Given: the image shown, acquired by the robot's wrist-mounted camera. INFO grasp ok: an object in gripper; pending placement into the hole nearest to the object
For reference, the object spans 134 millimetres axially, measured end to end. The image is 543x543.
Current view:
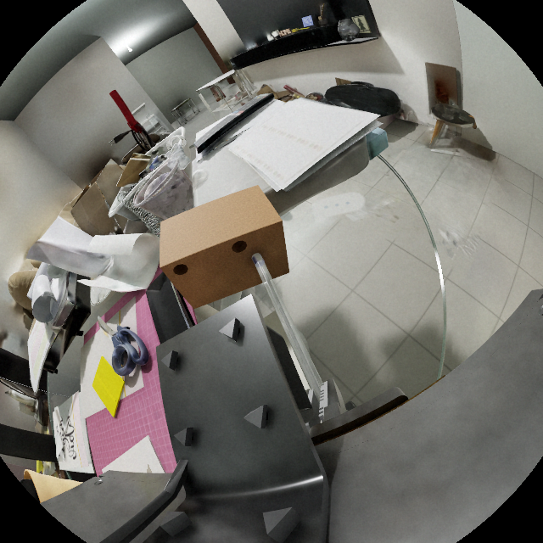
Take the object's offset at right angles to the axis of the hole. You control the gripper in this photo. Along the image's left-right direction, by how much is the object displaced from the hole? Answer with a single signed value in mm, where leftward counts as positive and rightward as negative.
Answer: -9.2 mm
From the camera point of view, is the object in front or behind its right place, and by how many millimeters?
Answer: Behind, 13.7 mm
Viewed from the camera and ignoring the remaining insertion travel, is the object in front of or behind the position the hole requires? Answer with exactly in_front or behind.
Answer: behind
